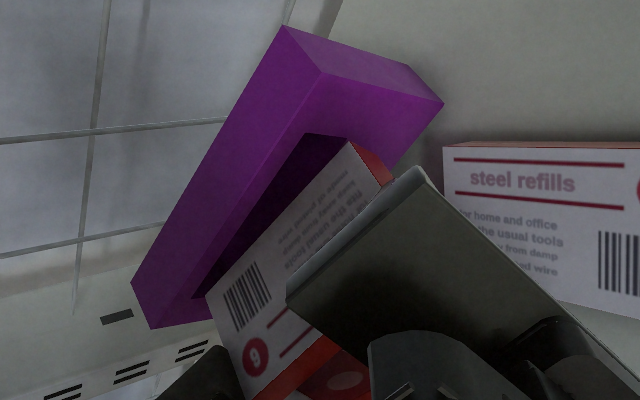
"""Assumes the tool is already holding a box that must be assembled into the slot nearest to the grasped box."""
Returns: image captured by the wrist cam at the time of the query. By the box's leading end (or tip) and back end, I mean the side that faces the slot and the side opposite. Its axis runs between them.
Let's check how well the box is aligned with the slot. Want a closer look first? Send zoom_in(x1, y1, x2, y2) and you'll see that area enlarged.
zoom_in(110, 20, 460, 370)
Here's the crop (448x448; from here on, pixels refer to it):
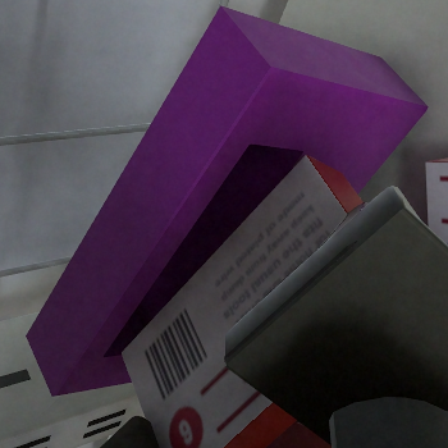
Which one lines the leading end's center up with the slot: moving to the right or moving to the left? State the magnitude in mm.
Left, 5.1 mm
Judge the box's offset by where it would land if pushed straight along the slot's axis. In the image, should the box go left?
Yes
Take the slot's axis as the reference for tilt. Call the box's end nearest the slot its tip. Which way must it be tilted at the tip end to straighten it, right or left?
left
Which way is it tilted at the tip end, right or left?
right
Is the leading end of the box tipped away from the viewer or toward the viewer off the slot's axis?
Away
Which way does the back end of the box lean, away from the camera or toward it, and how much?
Toward the camera, 7 degrees.
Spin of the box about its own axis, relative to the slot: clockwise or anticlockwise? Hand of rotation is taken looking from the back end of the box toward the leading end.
Clockwise
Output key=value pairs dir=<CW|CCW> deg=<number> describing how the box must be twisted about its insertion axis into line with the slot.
dir=CCW deg=10
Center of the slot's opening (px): (196,261)
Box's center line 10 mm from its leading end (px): (243,299)
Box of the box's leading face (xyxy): [120, 153, 342, 358]
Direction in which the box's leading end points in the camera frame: [-0.41, -0.70, 0.58]
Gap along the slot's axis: 4.9 mm
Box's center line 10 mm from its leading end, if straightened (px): (248,300)
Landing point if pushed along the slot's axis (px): (216,250)
